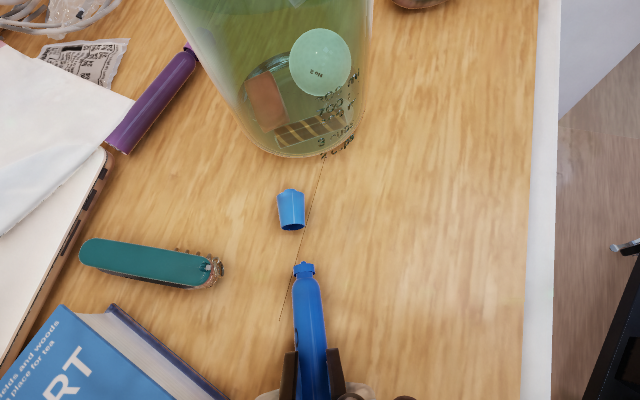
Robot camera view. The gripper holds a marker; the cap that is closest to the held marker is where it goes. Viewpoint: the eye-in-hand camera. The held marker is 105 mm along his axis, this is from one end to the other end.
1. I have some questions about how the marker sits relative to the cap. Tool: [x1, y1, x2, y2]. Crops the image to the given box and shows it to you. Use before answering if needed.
[220, 170, 400, 350]
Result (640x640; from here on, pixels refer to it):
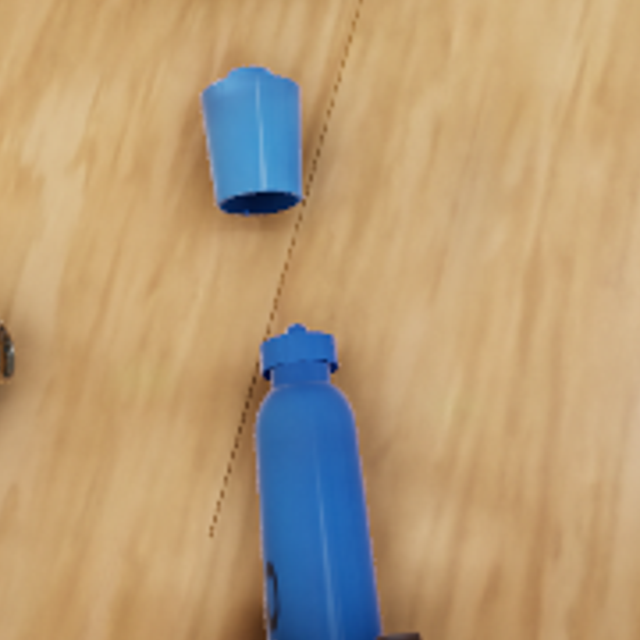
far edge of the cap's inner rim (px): [261, 214]
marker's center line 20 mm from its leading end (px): [306, 441]
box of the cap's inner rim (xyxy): [220, 191, 299, 215]

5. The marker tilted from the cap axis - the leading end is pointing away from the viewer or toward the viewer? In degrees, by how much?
7 deg away
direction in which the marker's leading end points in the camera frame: [-0.12, -0.88, 0.46]
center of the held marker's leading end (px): [295, 323]
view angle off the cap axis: 73 deg
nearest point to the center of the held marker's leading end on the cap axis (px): [270, 326]
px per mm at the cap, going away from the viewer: 1.6

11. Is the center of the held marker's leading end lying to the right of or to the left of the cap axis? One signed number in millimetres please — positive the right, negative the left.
4.3

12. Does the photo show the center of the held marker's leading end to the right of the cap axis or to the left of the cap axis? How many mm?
4.3 mm right
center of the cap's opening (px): [260, 203]
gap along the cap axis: 21.9 mm
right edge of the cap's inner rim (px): [299, 199]
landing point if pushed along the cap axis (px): [284, 201]
